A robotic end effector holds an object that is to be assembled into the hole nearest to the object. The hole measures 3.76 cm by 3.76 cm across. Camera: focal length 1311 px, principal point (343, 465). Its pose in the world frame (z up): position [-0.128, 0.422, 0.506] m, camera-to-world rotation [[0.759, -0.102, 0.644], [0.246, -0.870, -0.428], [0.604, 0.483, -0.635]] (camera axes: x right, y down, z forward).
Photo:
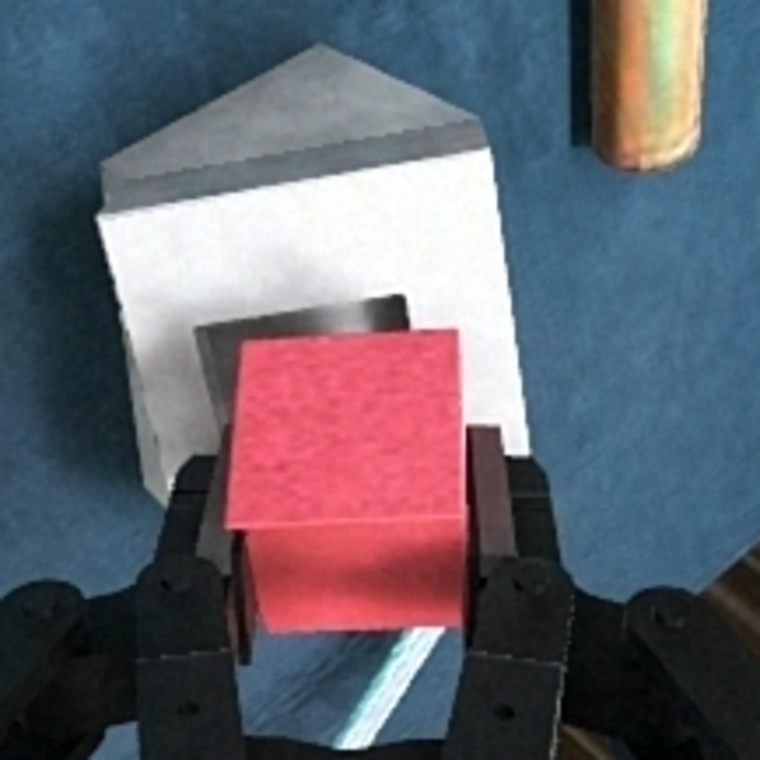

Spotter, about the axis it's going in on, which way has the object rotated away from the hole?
Clockwise
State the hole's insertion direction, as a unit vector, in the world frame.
[0.65, 0.00, -0.76]
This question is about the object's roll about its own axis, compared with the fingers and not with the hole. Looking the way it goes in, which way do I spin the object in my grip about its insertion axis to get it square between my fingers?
Clockwise
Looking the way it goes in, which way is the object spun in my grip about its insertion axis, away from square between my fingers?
Counterclockwise
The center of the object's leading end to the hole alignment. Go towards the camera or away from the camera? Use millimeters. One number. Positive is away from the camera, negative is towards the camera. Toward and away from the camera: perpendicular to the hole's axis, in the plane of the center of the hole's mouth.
7.3
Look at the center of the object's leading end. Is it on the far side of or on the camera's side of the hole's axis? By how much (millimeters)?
7.3 mm to the camera's side
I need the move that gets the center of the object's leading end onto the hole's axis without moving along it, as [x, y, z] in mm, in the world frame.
[-4.7, -8.4, -4.0]
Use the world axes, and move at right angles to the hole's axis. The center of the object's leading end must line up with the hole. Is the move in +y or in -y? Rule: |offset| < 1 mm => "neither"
-y
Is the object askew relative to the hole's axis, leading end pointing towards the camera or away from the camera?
Towards
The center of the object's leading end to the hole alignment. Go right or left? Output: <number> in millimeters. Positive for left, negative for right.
7.4
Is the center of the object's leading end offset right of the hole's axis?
Yes
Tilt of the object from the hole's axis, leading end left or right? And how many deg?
2.6° left
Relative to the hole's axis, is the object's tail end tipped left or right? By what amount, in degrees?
2.6° right
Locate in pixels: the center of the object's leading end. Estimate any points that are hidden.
(361, 397)
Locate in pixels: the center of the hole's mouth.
(318, 408)
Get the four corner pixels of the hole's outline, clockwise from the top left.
(192, 326), (405, 292), (437, 485), (237, 514)
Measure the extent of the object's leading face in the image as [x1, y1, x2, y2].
[239, 325, 470, 459]
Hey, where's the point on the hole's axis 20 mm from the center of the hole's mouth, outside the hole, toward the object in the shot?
(311, 455)
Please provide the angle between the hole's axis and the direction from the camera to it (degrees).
23.4
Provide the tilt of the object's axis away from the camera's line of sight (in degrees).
53.9
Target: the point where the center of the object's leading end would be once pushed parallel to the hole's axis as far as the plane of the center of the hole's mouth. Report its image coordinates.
(362, 374)
